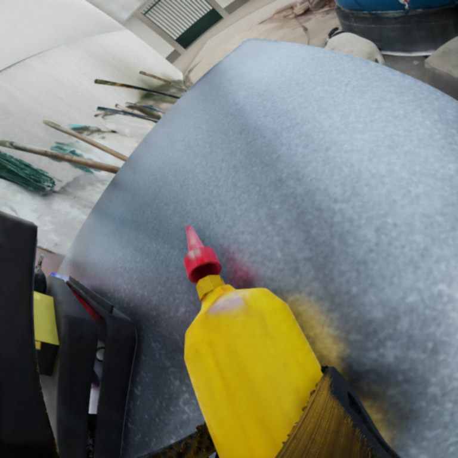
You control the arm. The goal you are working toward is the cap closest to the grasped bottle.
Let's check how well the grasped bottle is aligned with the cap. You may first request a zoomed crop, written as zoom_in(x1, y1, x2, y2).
zoom_in(140, 240, 260, 360)
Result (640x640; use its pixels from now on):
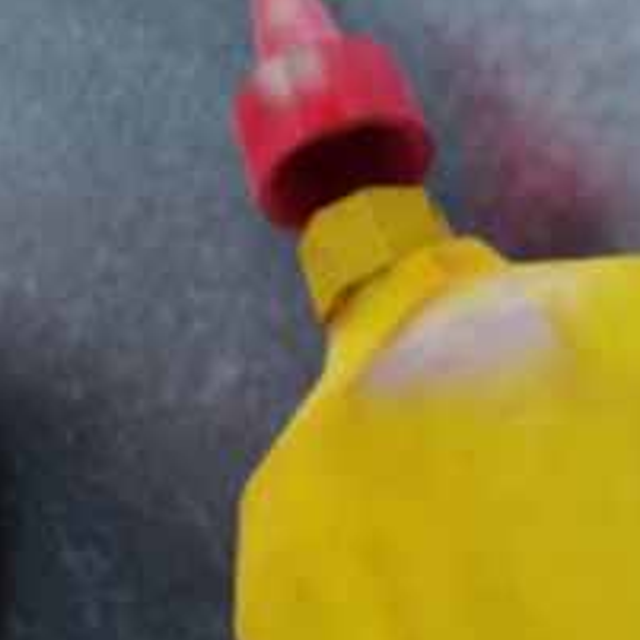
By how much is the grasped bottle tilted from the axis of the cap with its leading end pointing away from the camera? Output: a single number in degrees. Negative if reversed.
1
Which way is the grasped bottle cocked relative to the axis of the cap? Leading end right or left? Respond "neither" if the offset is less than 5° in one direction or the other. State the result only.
neither
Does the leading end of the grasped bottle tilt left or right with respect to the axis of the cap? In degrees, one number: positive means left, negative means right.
-1
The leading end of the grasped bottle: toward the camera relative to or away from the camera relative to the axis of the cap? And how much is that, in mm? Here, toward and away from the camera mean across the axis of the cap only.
Away, 2 mm
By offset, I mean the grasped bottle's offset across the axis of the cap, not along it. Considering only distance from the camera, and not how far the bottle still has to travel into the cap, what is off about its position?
It is too far from the camera
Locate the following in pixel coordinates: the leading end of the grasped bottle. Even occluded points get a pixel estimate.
[370, 230]
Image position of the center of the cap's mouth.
[346, 176]
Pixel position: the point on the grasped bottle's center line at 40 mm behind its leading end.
[505, 591]
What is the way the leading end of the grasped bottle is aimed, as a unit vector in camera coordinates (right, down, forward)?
[-0.33, -0.66, 0.68]
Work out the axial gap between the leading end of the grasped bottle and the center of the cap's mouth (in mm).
6 mm
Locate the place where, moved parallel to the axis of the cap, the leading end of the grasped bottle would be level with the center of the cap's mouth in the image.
[353, 184]
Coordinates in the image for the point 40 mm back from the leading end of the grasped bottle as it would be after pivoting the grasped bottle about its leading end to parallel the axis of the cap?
[512, 591]
